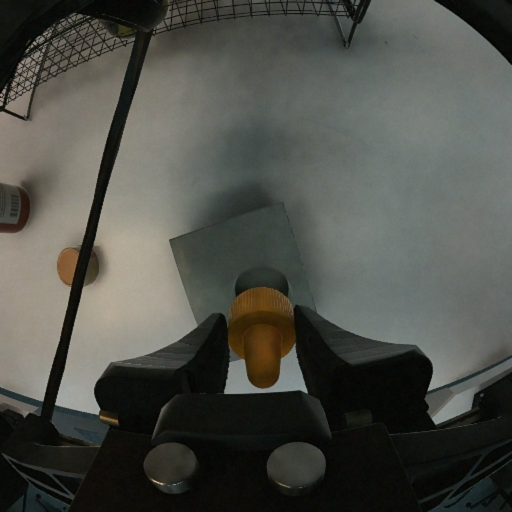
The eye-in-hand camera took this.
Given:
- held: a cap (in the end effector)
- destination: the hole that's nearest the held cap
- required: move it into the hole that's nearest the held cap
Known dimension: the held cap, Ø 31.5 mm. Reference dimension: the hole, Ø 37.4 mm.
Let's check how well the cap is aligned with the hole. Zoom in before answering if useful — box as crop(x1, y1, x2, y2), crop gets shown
crop(200, 220, 390, 410)
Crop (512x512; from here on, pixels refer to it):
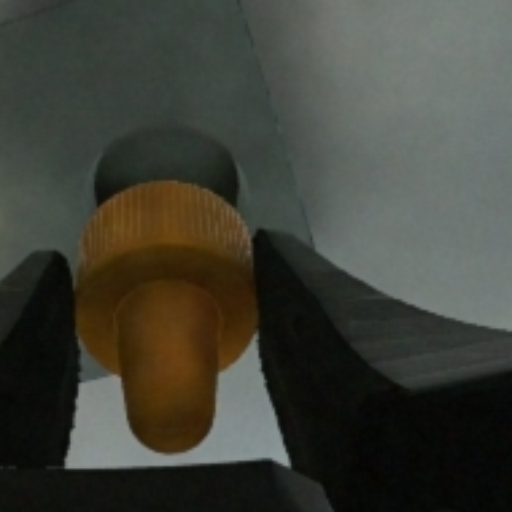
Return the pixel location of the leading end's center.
(165, 257)
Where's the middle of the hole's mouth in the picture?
(165, 208)
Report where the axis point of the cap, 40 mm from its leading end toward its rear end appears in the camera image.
(170, 409)
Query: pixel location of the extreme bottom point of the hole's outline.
(165, 289)
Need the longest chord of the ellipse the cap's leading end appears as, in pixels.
172 px
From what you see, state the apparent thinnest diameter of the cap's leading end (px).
145 px
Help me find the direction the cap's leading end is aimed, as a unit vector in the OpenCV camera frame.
[0.00, -0.32, 0.95]
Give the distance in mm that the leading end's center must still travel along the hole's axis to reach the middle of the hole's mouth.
Hard to tell from nearly end-on: roughly 22 to 39 mm. A look from the side would help.
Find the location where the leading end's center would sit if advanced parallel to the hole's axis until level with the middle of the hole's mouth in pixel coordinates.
(166, 223)
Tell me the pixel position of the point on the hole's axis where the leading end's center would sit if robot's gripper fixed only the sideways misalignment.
(164, 238)
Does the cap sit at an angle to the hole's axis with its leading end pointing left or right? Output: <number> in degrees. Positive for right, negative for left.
-1.6
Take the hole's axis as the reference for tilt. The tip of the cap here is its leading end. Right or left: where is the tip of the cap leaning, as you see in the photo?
left
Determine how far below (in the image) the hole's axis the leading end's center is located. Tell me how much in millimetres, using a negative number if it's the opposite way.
+3.5
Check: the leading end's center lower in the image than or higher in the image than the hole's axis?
Lower
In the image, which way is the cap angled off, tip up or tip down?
Tip up
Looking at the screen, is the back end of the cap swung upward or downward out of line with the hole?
downward
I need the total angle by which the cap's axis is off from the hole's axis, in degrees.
16.2°
